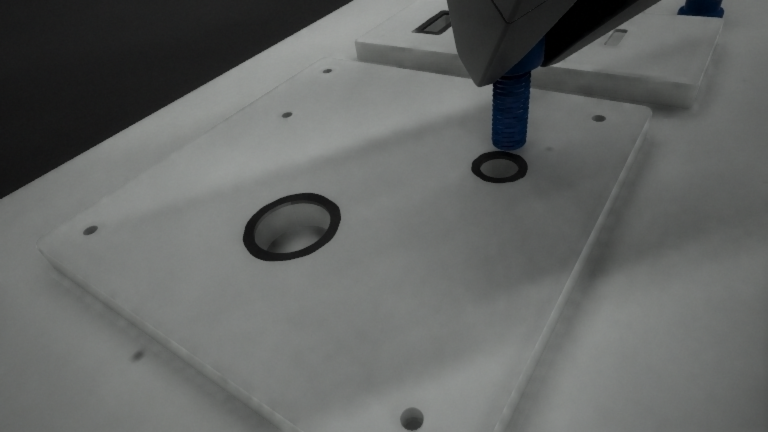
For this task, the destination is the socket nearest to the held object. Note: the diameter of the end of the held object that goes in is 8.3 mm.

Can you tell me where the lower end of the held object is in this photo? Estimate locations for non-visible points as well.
[508, 141]
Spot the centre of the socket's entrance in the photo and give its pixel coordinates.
[499, 166]
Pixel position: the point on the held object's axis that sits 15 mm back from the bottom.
[511, 84]
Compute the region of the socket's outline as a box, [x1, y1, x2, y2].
[479, 155, 518, 177]
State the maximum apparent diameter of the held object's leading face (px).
35 px
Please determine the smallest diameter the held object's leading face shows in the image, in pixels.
18 px
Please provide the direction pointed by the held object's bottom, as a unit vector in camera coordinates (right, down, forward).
[0.13, 0.75, 0.64]
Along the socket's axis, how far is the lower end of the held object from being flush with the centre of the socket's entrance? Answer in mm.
0.5 mm
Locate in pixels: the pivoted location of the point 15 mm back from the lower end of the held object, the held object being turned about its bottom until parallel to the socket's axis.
[510, 84]
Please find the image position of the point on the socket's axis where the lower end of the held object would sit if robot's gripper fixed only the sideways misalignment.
[499, 164]
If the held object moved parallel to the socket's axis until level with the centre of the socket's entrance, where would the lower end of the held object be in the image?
[508, 143]
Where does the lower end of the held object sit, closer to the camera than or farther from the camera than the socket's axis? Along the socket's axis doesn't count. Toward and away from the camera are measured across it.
Farther
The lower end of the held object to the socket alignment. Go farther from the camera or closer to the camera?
Closer
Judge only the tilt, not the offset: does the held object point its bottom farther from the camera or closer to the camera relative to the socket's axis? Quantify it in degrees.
0 degrees
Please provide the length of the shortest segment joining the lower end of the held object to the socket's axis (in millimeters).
10.1 mm
